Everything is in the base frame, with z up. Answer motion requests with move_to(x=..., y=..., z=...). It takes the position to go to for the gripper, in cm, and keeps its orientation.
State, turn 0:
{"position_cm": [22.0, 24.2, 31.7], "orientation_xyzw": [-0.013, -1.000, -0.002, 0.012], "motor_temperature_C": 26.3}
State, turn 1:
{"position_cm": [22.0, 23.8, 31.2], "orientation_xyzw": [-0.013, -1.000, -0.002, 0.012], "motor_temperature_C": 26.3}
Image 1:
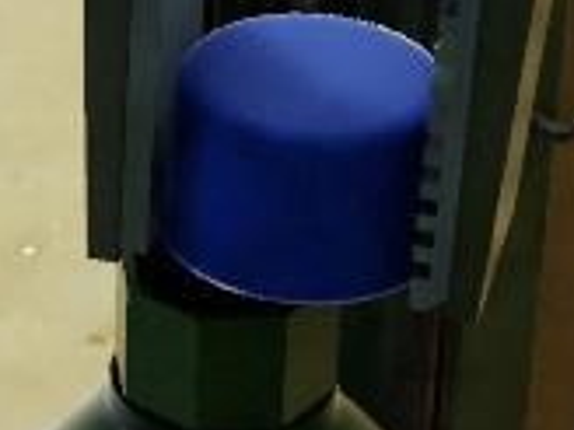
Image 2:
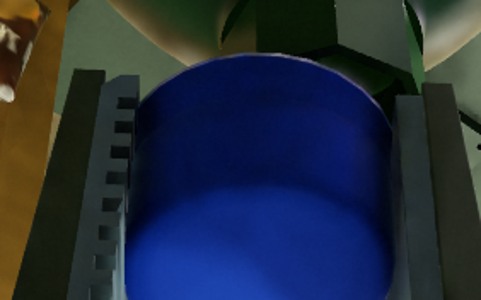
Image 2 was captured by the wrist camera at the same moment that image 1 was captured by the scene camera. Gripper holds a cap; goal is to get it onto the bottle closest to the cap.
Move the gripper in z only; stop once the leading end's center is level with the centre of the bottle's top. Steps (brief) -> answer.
Now at [22.0, 23.8, 31.2]
Move by [0.0, 0.0, -0.6]
x: 22.0 + 0.0 = 22.0
y: 23.8 + 0.0 = 23.8
z: 31.2 - 0.6 = 30.6
Answer: move_to(x=22.0, y=23.8, z=30.6)
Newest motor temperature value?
26.3 C
